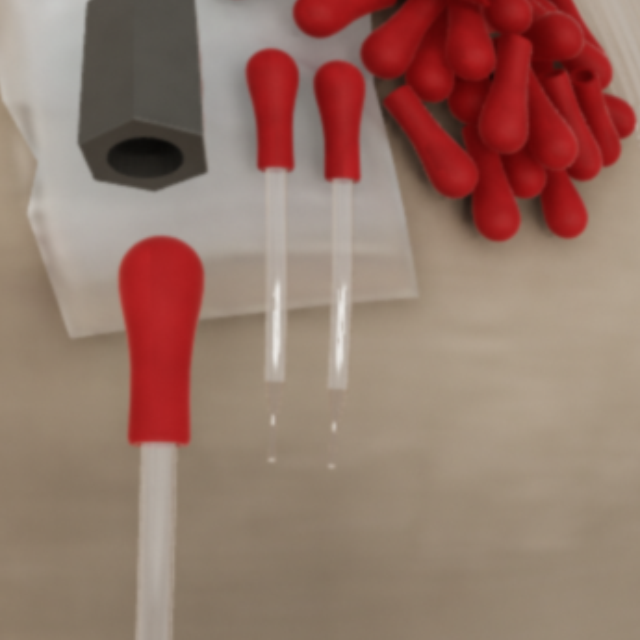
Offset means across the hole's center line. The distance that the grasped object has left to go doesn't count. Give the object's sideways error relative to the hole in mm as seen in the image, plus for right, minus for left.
+3.2 mm
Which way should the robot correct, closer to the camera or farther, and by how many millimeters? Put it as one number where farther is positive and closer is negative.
+9.5 mm
